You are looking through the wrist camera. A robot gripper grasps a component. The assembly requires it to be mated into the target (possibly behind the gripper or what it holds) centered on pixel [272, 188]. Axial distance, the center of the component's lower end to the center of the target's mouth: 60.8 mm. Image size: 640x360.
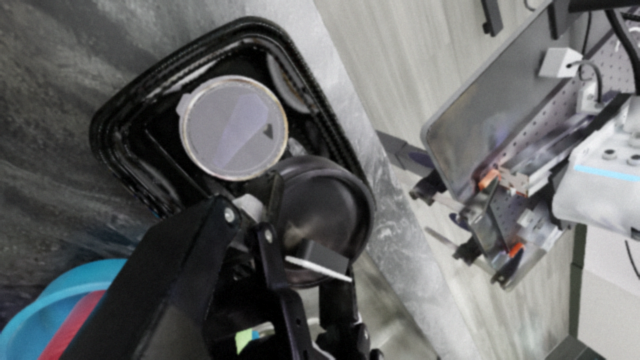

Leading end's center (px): (301, 212)
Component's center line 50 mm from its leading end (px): (338, 259)
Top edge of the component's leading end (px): (299, 155)
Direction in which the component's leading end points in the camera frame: [-0.41, -0.35, 0.84]
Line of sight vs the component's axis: 35°
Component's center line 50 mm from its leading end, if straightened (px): (338, 261)
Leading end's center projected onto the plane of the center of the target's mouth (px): (274, 178)

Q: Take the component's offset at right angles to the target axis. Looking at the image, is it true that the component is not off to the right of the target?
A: No

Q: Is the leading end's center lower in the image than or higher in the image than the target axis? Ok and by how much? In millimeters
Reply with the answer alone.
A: Higher, 8.5 mm

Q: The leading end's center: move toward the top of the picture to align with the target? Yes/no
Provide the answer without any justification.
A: No

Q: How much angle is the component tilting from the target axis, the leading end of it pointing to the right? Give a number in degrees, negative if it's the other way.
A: +1
